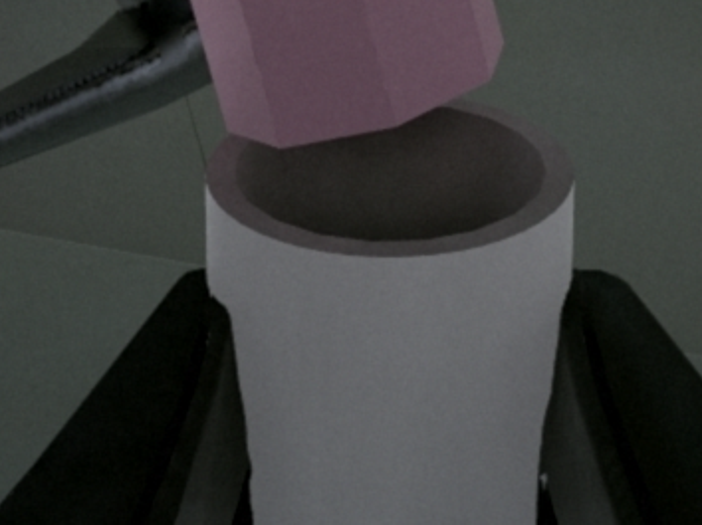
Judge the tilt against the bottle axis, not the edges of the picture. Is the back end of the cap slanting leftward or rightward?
It slants leftward.
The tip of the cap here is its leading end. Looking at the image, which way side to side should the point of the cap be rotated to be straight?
Left
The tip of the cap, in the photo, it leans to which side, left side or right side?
right
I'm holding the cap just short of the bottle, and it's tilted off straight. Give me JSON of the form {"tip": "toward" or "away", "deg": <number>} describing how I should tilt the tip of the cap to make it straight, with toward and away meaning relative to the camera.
{"tip": "away", "deg": 7}
